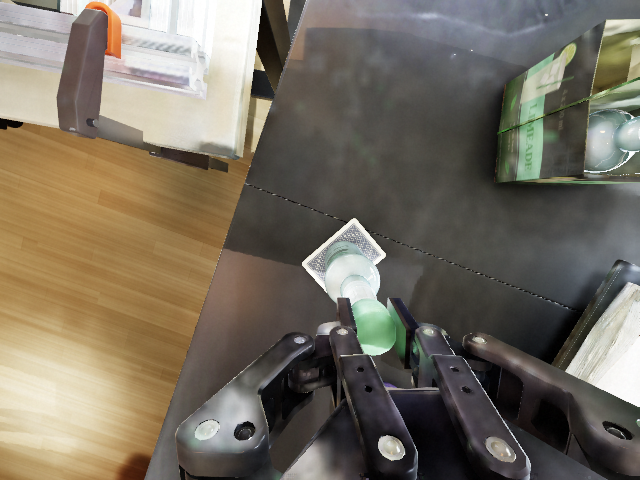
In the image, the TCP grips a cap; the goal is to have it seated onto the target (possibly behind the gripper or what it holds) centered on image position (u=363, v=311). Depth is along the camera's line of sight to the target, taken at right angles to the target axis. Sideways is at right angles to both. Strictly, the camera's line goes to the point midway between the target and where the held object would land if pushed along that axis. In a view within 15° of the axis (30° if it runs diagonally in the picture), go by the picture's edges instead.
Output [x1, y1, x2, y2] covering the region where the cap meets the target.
[320, 260, 420, 360]
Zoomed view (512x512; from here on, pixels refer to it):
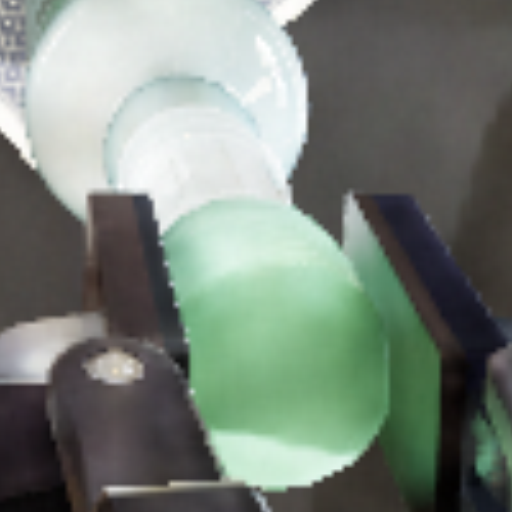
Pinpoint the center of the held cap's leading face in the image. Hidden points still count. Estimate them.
[240, 295]
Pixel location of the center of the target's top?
[225, 262]
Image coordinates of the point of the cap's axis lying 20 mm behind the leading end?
[273, 368]
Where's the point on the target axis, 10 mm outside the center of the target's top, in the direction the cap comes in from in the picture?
[238, 295]
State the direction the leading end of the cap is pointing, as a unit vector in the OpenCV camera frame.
[0.00, -0.10, 1.00]
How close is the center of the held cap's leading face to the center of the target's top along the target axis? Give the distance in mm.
14.3 mm
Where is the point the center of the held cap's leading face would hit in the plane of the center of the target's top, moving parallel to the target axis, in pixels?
[222, 248]
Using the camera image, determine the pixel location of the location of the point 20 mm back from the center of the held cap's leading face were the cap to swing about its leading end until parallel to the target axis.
[273, 377]
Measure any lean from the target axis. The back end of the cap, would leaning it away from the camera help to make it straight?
Yes
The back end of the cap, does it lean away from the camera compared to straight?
No
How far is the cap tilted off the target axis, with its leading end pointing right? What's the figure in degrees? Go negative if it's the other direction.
-1
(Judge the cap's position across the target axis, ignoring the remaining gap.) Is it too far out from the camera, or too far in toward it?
Too far in toward the camera, 2.0 mm.
